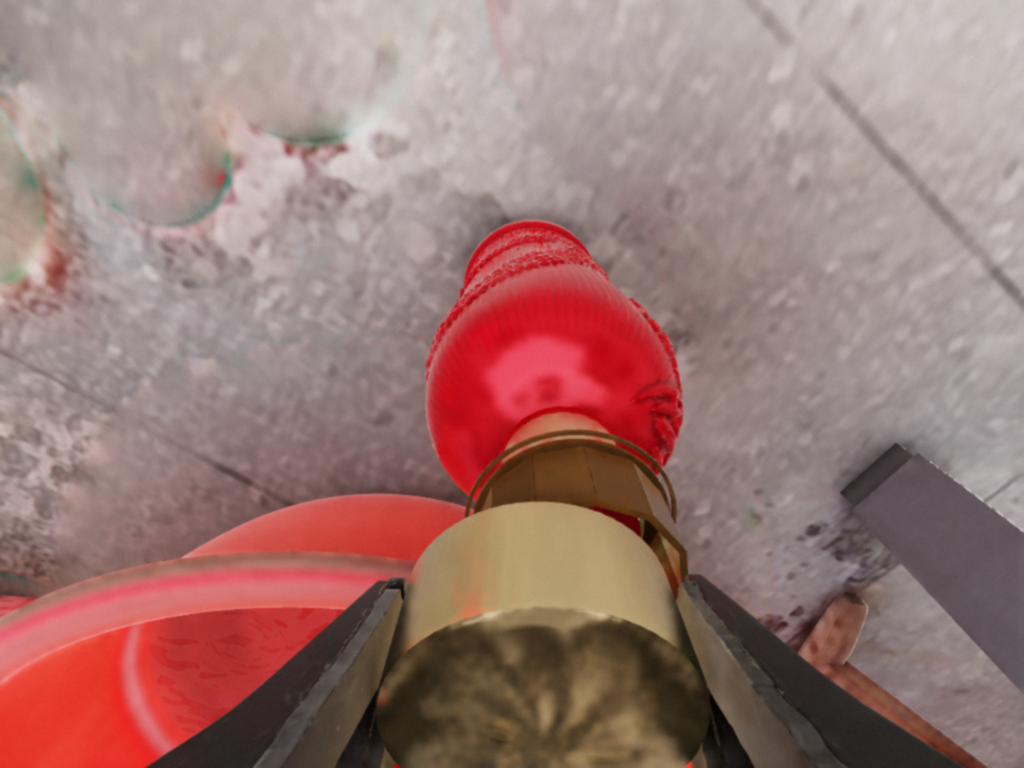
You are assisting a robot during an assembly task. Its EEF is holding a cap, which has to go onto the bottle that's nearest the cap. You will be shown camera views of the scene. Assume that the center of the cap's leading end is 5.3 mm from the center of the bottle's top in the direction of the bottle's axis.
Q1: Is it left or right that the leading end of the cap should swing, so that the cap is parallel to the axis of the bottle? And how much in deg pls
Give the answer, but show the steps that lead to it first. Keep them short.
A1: Leading end at (537, 605)
20 mm back along its center line: (541, 713)
If it were straight, that would be at (544, 713)
The difference has a component of 3.1 px left
At about 6.74 px/mm, that's 3.1 / 6.74 = 0.5 mm
Its rear end leans asin(0.5 / 20) = 1° that way, so its leading end points right
=> left, 1°
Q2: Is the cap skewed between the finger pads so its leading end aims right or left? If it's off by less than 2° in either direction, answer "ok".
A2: ok
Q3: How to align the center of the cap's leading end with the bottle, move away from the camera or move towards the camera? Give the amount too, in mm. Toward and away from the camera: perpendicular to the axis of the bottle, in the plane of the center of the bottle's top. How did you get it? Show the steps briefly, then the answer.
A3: Leading end at (537, 605), bottle at (582, 588)
Gap along the axis ≈ 5.3 mm
Pushed straight on, it lands at (535, 583)
Its miss has a component of 10.1 px towards the camera
Scale that way ≈ 3.88 px/mm
Offset = 10.1 / 3.88 = 2.6 mm
=> away, 2.6 mm
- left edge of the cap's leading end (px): (409, 615)
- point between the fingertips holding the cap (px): (538, 606)
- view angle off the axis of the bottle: 47°
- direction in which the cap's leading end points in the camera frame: [0.01, -0.42, 0.91]
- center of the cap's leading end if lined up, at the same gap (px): (586, 610)
